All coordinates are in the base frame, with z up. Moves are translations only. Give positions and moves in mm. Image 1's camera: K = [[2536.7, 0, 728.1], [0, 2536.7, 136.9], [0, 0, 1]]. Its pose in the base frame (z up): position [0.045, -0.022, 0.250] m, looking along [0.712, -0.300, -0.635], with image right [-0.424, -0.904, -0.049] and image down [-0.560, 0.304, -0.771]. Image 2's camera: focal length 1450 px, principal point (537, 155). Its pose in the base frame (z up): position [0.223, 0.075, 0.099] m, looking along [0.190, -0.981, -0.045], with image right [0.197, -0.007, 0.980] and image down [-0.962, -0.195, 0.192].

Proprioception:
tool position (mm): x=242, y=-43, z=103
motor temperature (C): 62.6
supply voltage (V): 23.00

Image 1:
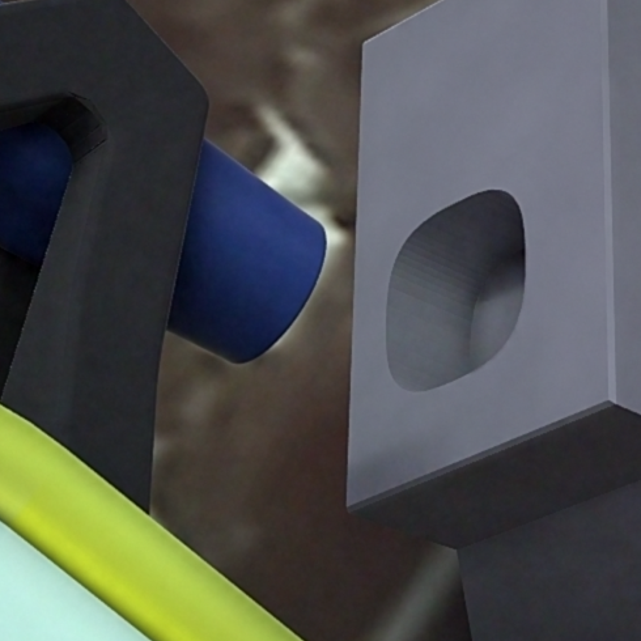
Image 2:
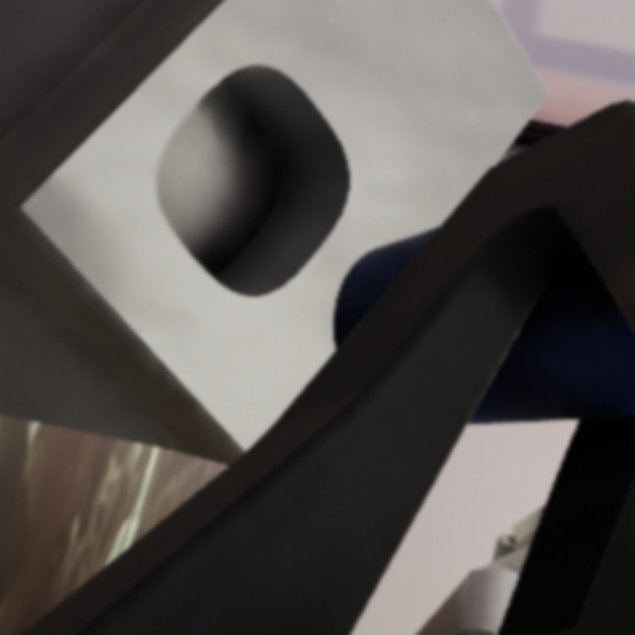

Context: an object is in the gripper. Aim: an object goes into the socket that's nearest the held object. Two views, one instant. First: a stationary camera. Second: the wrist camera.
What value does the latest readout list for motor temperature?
62.6 C

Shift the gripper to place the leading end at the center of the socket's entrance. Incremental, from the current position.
x=14, y=-21, z=-20
